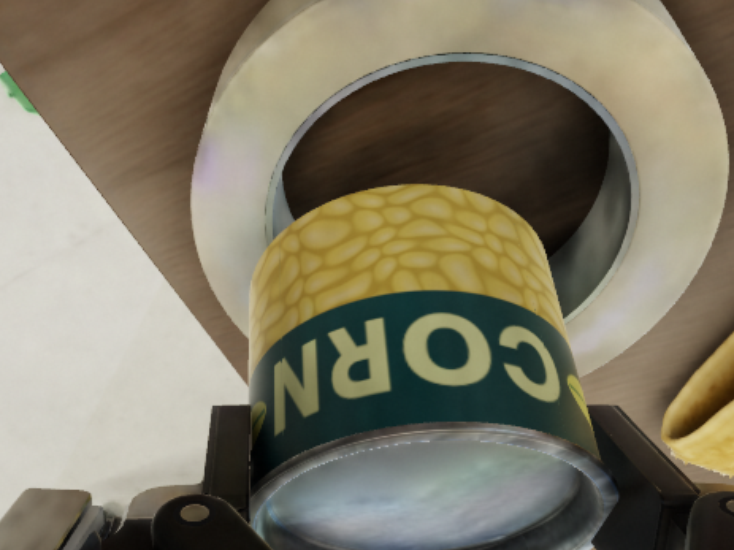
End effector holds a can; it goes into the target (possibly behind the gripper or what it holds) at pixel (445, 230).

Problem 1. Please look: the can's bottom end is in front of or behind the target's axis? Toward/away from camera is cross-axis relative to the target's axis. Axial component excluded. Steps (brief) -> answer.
Leading end at (396, 294), target at (445, 230)
Gap along the axis ≈ 12.4 mm
Pushed straight in, it lands at (395, 261)
Its miss has a component of 27.0 px away from the viewer
Scale that way ≈ 3.72 px/mm
Offset = 27.0 / 3.72 = 7.3 mm
Final answer: Behind
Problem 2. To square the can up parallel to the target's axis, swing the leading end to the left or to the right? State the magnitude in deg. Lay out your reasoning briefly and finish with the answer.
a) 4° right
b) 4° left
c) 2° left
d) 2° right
Leading end at (396, 294)
50 mm back along its center line: (420, 500)
If it were straight, that would be at (398, 469)
The difference has a component of 19.2 px to the right
At about 5.68 px/mm, that's 19.2 / 5.68 = 3.4 mm
Its back end leans asin(3.4 / 50) = 4° that way, so its leading end points to the left
Final answer: a
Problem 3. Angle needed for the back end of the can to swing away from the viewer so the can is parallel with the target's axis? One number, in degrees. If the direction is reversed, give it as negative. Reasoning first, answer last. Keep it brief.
If it were straight, the can would be seen about 38° from end-on
It's seen about 49° from end-on
Its back end leans 49 - 38 = 11° away from the viewer, so its leading end points toward the viewer
Final answer: -11
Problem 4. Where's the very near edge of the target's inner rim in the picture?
(440, 60)
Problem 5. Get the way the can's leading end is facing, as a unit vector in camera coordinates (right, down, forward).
[0.00, -0.80, 0.59]
